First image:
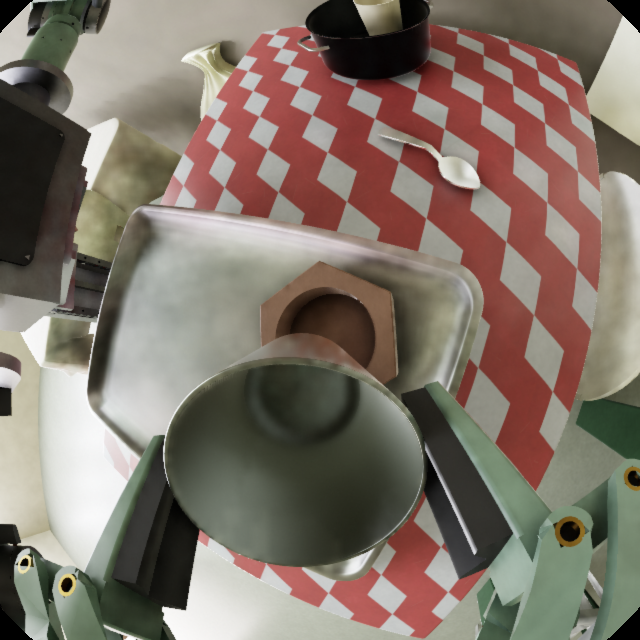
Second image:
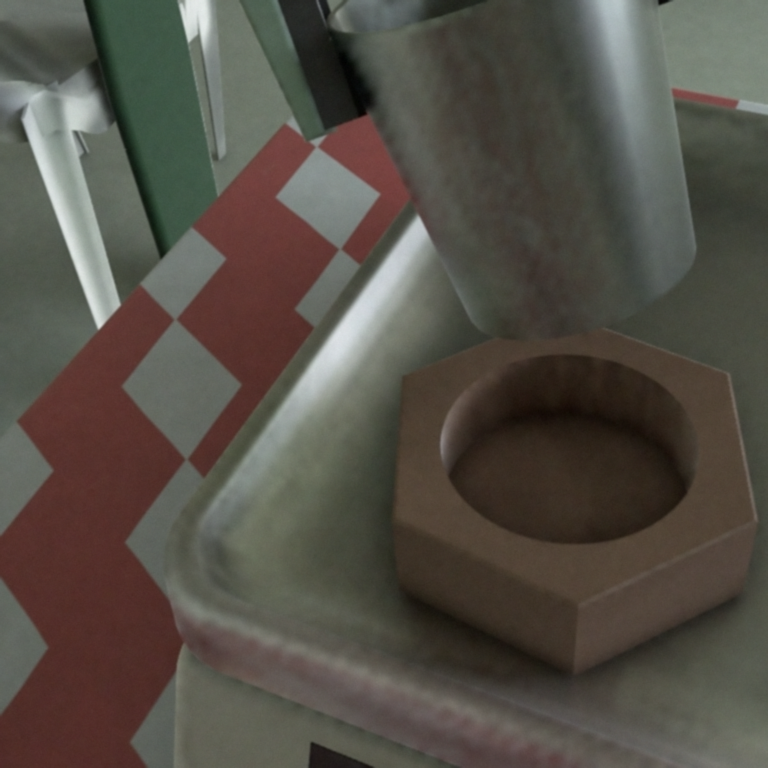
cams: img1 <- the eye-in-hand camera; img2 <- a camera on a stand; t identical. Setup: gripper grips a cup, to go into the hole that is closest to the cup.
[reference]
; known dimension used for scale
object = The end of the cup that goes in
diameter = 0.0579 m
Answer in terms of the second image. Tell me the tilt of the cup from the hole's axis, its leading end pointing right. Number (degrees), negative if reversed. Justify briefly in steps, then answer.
Leading end at (579,277)
50 mm back along its center line: (515,77)
If it were straight, that would be at (590,90)
The difference has a component of 76.7 px left
At about 4.82 px/mm, that's 76.7 / 4.82 = 15.9 mm
Its back end leans asin(15.9 / 50) = 19° that way, so its leading end points right
Final answer: +19
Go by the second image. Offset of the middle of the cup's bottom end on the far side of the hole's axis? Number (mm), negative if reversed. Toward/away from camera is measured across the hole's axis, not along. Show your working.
The second image: leading end at (579,277), hole at (568,442)
The first image: leading end at (302,388), hole at (322,338)
Let g be the gap along the axis, d the offset away from the second image's camera, and s the offset to the right in the second image
s ≈ 0.5 mm
In the second image it looks 38.3 mm out along the axis: 0.67 g + 0.74 d = 38.3
In the first image it looks 25.1 mm across the axis (down is positive): 0.99 d + 0.11 s = 25.1
Solving: g = 29.2 mm, d = 25.3 mm
Final answer: +25.3
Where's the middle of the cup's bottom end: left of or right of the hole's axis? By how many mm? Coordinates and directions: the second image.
0.5 mm right
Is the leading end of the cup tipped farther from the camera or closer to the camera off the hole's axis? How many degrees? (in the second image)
13 degrees closer
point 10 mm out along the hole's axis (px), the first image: (317,337)
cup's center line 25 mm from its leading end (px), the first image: (300,410)
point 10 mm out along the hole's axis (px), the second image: (569,413)
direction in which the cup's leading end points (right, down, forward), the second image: [0.35, 0.82, 0.46]
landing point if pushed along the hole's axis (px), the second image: (574,367)
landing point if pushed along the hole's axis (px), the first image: (320,382)
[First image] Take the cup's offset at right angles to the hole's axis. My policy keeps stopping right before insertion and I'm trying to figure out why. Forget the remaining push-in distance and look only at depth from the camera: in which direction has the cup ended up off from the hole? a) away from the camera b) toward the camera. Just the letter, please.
a
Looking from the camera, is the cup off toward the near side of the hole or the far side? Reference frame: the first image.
Far side
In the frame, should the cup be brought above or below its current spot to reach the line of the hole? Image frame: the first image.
Above
